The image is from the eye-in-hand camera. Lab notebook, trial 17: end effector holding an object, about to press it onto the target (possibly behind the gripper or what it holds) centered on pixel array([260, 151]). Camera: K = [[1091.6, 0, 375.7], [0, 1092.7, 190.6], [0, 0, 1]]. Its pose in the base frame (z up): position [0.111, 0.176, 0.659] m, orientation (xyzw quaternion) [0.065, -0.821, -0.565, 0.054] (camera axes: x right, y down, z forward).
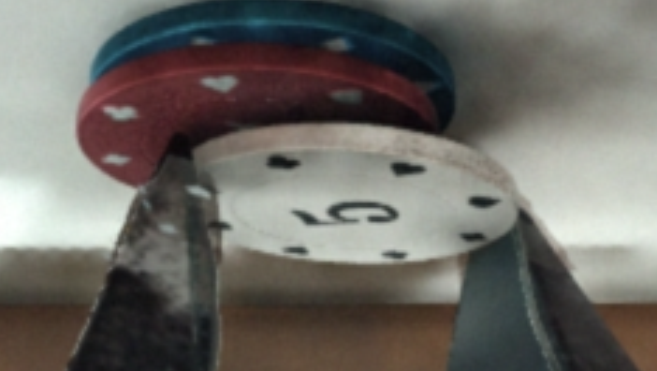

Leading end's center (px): (346, 190)
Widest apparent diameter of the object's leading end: 345 px
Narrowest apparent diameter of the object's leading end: 119 px
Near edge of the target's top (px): (252, 67)
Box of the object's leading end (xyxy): [174, 120, 518, 242]
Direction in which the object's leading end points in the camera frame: [0.04, -0.94, 0.34]
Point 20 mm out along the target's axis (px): (255, 331)
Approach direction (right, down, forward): [-0.02, -0.93, 0.36]
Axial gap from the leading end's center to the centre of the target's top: 2.0 mm
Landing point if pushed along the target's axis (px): (346, 173)
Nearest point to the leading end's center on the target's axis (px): (259, 168)

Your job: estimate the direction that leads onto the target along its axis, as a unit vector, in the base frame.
[0.00, 0.00, -1.00]

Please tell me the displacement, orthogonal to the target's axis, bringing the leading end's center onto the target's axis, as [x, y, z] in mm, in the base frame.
[10.2, -5.2, 0.0]

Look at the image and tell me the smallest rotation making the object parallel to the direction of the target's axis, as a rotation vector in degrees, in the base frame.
[1, -3, 0]

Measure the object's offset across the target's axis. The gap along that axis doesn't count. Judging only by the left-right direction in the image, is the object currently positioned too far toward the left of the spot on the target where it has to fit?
No

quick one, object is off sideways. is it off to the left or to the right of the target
to the right

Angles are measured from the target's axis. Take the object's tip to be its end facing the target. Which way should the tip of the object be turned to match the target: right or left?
Left

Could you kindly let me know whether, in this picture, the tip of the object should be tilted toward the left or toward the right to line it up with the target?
The tip should be tilted toward the left.

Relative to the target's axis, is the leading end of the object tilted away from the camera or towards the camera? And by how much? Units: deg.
1° towards

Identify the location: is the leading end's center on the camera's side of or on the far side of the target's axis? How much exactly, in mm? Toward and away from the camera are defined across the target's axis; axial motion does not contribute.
6.3 mm to the far side

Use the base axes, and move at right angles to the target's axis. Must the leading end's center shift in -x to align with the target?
No
